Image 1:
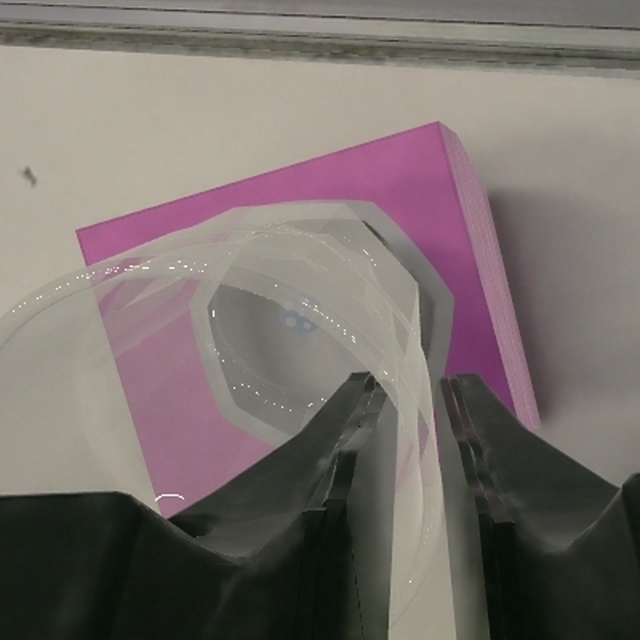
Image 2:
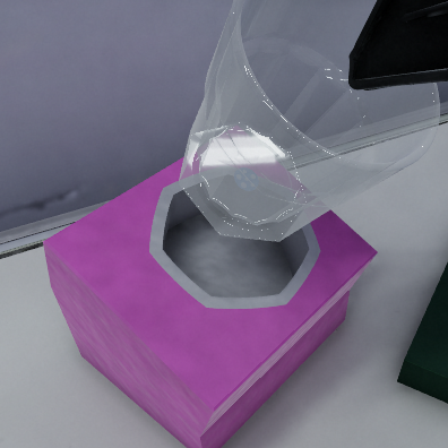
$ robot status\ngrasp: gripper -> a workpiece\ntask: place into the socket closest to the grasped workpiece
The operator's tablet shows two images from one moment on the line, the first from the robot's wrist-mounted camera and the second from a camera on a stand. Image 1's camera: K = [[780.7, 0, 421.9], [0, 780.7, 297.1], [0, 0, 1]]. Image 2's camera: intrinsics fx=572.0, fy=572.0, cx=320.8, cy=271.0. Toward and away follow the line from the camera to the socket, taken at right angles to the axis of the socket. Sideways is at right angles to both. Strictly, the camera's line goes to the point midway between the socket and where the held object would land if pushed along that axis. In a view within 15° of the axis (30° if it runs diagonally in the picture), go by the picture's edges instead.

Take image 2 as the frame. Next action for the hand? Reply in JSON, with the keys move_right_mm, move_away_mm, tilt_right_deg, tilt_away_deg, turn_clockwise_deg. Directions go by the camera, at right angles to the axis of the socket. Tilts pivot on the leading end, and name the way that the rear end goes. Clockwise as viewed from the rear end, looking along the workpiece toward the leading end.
{"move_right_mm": 4.5, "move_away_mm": -10.5, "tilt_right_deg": -13, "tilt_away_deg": 5, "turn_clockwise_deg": 0}
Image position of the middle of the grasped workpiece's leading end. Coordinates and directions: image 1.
[301, 311]
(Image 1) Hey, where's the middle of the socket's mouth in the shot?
[319, 331]
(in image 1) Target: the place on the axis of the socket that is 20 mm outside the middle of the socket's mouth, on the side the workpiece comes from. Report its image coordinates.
[299, 342]
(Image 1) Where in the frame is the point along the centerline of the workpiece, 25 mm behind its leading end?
[281, 346]
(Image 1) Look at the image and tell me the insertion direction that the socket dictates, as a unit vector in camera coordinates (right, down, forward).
[0.17, -0.12, 0.98]
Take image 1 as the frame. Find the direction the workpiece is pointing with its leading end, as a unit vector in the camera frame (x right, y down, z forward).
[0.06, -0.33, 0.94]
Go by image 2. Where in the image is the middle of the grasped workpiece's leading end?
[245, 180]
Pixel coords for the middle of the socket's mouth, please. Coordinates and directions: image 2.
[237, 234]
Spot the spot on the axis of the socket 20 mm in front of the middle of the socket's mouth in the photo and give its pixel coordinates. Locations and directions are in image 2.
[244, 212]
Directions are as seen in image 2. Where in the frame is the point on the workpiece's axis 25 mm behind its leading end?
[267, 154]
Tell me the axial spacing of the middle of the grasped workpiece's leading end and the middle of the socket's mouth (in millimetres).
29.8 mm
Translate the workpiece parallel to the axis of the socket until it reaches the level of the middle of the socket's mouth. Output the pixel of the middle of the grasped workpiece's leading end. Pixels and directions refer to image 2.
[234, 215]
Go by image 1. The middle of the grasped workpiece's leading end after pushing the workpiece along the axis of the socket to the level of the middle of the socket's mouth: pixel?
[332, 298]
